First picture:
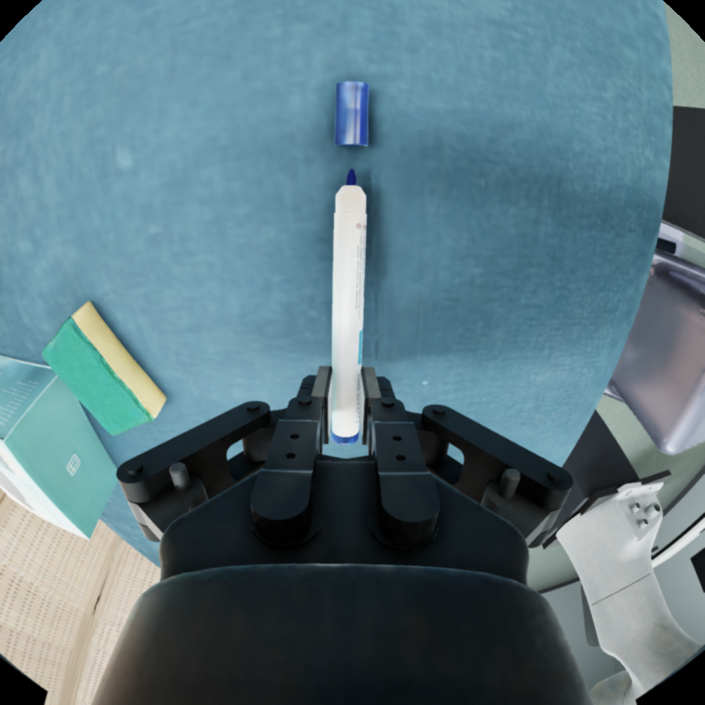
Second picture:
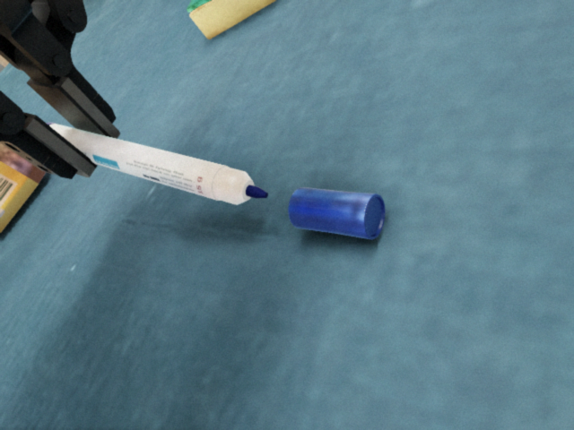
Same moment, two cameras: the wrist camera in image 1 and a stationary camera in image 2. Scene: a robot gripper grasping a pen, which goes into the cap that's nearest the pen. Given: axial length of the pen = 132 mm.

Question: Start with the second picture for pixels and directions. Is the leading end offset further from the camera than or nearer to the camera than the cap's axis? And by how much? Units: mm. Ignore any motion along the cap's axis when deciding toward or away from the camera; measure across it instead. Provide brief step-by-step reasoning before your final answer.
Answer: The second picture: leading end at [266, 195], cap at [300, 207]
The first picture: leading end at [351, 169], cap at [351, 145]
Let g be the gap along the axis, d the offset away from the second picture's camera, and s the offset downward in the second picture
s ≈ -3.1 mm
In the second picture it looks 13.1 mm out along the axis: 0.8 g - 0.6 d - 0.01 s = 13.1
In the first picture it looks 11.0 mm out along the axis: 1.0 g + 0.04 d + 0.02 s = 11.0
Solving: g = 11.3 mm, d = -6.7 mm
So: 6.7 mm nearer

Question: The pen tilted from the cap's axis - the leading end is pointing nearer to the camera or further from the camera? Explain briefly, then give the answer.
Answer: Leading end at [266, 195]
50 mm back along its center line: [166, 168]
If it were straight, that would be at [185, 186]
The difference has a component of 23.1 px nearer to the camera
At about 1.96 px/mm, that's 23.1 / 1.96 = 11.8 mm
Its rear end leans asin(11.8 / 50) = 14° that way, so its leading end points further from the camera
So: further

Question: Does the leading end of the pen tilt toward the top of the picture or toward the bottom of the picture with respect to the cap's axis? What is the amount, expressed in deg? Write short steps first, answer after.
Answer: Leading end at [266, 195]
50 mm back along its center line: [166, 168]
If it were straight, that would be at [185, 186]
The difference has a component of 16.0 px toward the top of the picture
At about 2.28 px/mm, that's 16.0 / 2.28 = 7.0 mm
Its rear end leans asin(7.0 / 50) = 8° that way, so its leading end points toward the bottom of the picture
So: 8 deg down

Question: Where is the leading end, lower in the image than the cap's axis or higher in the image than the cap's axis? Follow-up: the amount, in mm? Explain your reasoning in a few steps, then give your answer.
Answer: Leading end at [266, 195], cap at [300, 207]
Gap along the axis ≈ 11.3 mm
Pushed straight in, it lands at [290, 197]
Its miss has a component of 8.7 px toward the top of the picture
Scale that way ≈ 2.79 px/mm
Offset = 8.7 / 2.79 = 3.1 mm
So: 3.1 mm higher
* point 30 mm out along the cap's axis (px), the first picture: [349, 207]
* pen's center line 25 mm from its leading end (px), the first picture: [350, 224]
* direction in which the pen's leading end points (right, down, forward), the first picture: [0.03, -0.95, -0.32]
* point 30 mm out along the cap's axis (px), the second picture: [243, 200]
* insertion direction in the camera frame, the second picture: [0.77, 0.11, -0.63]
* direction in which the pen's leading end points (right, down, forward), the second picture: [0.87, 0.25, -0.42]
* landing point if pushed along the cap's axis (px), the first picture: [352, 144]

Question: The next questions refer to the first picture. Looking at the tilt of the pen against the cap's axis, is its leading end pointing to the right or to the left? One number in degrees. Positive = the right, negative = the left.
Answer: 1

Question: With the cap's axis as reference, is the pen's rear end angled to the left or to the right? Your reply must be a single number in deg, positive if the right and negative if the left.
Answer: -1

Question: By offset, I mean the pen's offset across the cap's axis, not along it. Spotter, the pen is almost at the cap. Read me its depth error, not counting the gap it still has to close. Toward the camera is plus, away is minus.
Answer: +7.4 mm
